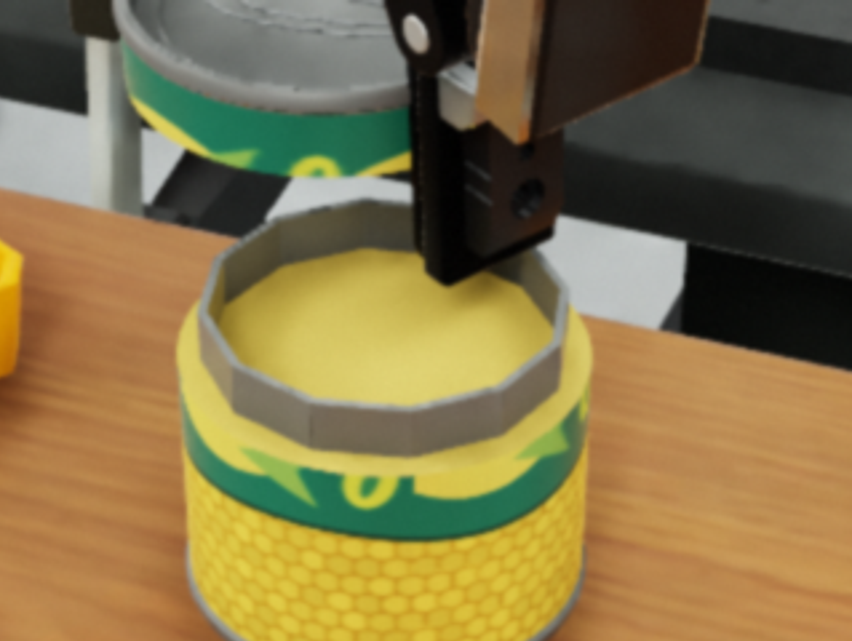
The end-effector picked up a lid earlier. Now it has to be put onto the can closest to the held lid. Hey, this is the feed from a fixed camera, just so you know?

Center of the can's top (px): [385, 299]
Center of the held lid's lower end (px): [331, 65]
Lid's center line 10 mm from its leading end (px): [328, 7]
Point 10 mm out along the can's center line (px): [385, 243]
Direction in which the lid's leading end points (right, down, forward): [-0.04, 0.72, 0.69]
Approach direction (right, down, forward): [-0.07, 0.73, 0.68]
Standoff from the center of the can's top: 1.95 cm
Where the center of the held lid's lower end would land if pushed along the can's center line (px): [333, 174]

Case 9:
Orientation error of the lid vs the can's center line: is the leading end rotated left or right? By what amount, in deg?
Right, 1 degree

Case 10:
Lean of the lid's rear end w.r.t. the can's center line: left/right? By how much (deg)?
Left, 1 degree

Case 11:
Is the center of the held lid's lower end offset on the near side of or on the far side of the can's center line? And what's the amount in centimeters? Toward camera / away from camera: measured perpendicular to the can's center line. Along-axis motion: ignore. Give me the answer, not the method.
Far side, 3.44 cm

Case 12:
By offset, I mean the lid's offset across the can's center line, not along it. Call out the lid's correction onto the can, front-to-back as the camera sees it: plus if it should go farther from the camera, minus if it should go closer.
-34.4 mm
